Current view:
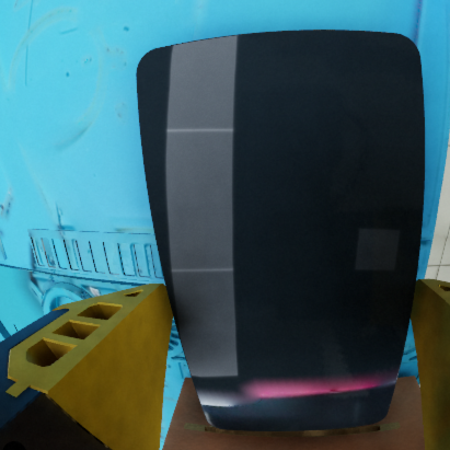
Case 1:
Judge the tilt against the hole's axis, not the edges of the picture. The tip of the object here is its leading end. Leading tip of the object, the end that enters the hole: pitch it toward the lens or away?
Away
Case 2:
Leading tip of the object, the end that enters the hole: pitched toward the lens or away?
Toward the lens
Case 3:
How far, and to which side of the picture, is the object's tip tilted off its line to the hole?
5° to the right
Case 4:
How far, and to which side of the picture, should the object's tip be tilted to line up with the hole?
5° to the left
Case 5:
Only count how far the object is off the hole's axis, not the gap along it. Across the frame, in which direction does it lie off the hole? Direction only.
right
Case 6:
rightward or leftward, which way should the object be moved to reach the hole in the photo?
leftward
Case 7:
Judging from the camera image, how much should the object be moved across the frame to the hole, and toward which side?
1.5 mm toward the left
